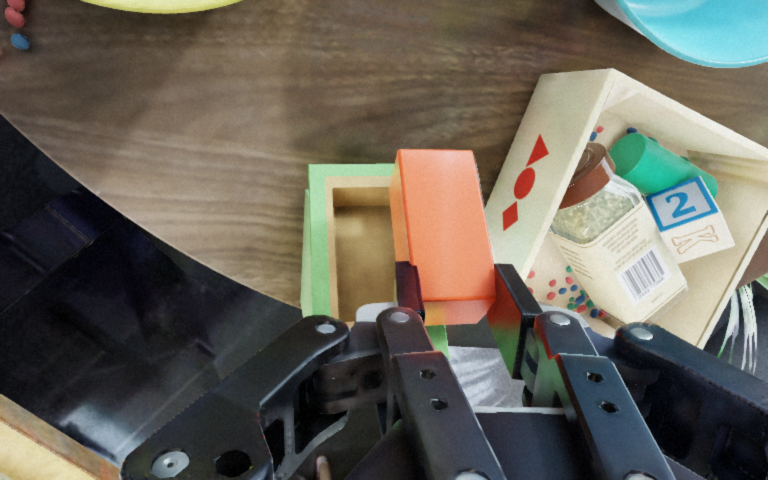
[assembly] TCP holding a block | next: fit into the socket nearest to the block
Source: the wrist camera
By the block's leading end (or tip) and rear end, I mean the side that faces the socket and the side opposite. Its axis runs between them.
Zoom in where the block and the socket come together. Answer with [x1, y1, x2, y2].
[320, 100, 640, 420]
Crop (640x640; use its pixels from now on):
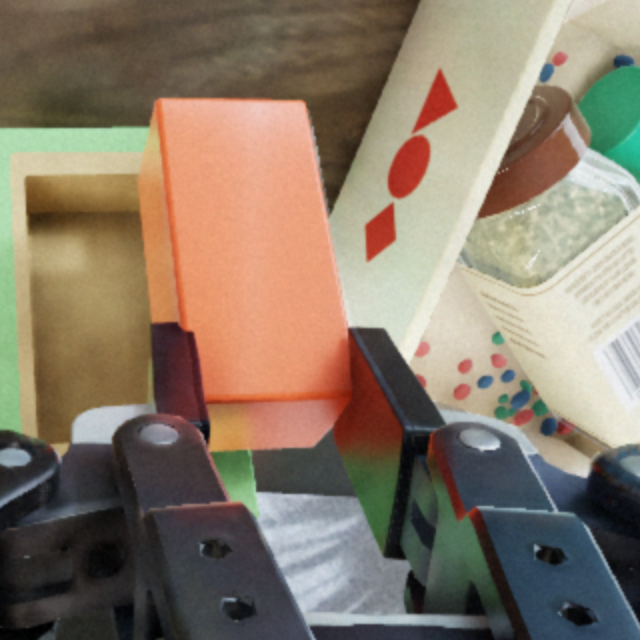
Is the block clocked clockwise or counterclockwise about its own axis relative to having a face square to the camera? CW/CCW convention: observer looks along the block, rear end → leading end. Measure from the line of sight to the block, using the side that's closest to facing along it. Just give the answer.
counterclockwise
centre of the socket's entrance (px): [104, 298]
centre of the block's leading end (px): [220, 306]
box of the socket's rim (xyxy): [24, 173, 194, 444]
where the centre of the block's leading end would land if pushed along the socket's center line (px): [214, 320]
